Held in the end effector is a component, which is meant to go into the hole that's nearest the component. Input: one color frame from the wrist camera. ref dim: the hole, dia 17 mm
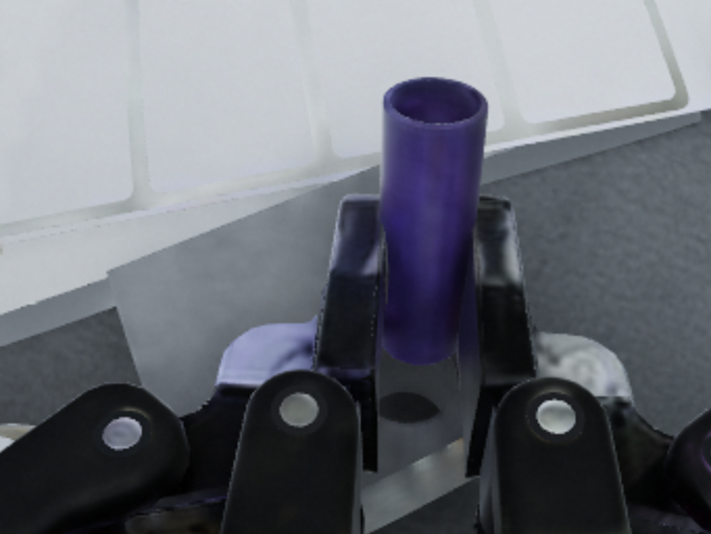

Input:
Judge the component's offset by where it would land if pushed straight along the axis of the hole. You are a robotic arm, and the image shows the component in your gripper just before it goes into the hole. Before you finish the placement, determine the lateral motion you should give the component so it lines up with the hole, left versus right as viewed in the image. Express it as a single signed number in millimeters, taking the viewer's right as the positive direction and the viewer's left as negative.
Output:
-2 mm

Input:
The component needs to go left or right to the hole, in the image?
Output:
Left

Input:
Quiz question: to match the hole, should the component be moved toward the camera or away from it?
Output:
Toward it

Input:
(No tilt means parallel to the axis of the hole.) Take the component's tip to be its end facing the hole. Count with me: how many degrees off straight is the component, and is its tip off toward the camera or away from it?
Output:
14 degrees, toward the camera.

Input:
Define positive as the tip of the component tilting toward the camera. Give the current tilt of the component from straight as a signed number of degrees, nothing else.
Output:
14
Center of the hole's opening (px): [406, 376]
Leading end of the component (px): [420, 333]
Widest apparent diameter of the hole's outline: 100 px
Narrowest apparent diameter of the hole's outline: 89 px
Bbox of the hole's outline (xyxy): [357, 333, 456, 423]
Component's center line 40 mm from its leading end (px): [433, 133]
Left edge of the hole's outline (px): [357, 373]
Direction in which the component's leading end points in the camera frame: [-0.06, 0.83, 0.55]
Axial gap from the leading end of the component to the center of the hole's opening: 0.003 m
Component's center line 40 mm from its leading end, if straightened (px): [431, 183]
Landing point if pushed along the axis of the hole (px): [419, 341]
